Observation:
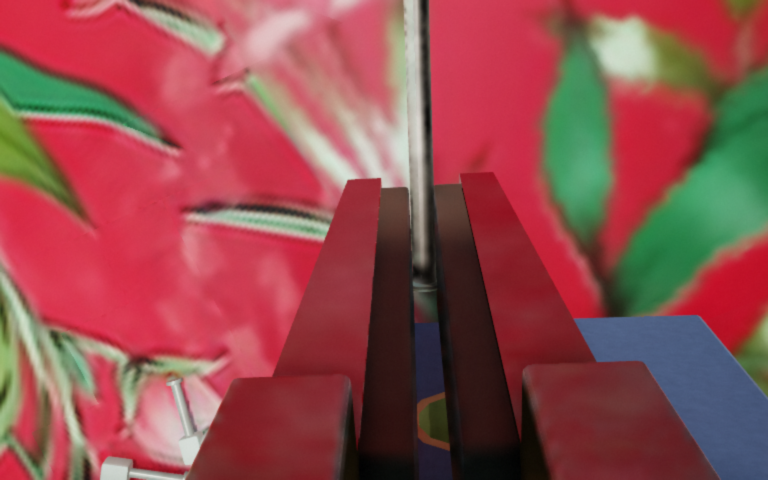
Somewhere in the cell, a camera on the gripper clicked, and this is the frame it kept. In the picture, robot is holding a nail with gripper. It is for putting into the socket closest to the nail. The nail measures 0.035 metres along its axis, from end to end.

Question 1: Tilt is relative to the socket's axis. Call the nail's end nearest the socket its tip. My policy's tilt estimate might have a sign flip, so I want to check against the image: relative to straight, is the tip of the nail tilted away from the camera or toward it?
The tip is tilted toward the camera.

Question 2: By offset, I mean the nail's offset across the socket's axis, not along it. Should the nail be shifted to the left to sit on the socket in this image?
No

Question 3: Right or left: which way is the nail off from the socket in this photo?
It's off to the left.

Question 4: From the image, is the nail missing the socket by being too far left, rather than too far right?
Yes

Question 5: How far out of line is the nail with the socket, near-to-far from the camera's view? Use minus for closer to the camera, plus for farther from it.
-1.6 mm

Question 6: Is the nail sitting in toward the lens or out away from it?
in
